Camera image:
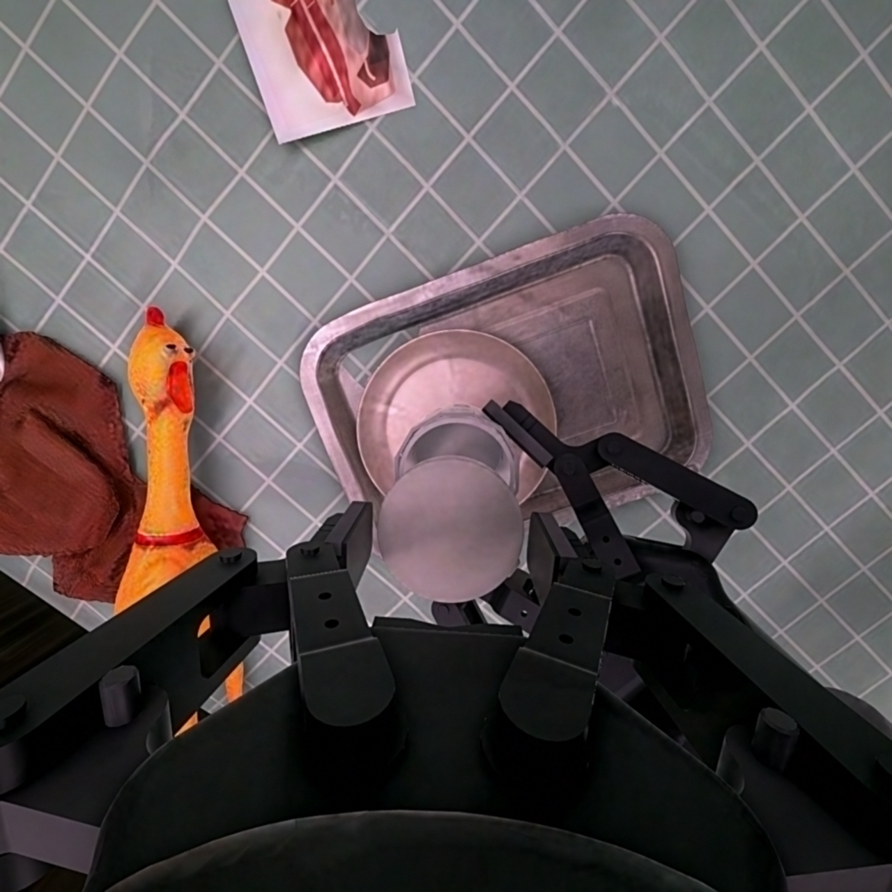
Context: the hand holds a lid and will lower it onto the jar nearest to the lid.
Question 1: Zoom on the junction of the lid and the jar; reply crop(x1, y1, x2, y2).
crop(280, 340, 590, 650)
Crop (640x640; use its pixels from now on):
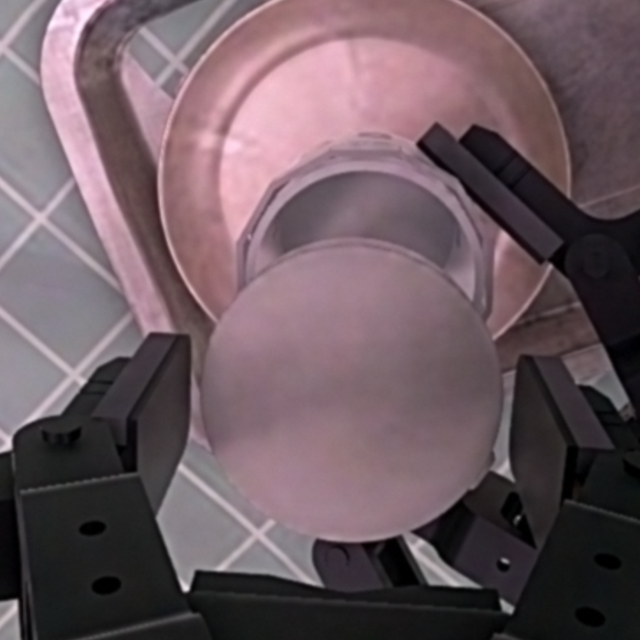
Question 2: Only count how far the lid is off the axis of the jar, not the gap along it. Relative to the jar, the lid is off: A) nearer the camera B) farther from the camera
B
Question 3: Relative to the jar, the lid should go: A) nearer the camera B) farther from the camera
A
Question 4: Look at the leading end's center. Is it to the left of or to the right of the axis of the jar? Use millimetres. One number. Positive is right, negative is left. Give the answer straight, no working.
-0.6
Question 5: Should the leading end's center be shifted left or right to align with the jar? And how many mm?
0.6 mm right
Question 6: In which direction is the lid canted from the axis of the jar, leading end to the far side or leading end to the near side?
far side
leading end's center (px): [360, 384]
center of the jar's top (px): [364, 279]
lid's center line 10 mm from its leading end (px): [360, 400]
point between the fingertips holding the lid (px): [351, 398]
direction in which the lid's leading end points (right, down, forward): [0.03, -0.08, 1.00]
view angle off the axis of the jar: 16°
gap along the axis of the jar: 7.0 mm
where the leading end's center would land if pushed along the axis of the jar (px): [361, 370]
